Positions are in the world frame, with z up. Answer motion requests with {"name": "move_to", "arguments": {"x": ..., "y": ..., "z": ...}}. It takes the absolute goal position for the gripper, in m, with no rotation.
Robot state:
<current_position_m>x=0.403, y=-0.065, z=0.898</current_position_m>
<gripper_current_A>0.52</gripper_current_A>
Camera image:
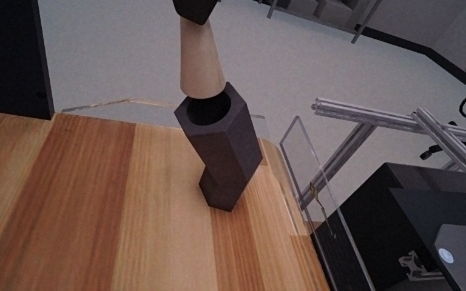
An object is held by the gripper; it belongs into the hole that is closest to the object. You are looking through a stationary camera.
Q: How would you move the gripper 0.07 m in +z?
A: {"name": "move_to", "arguments": {"x": 0.403, "y": -0.065, "z": 0.968}}
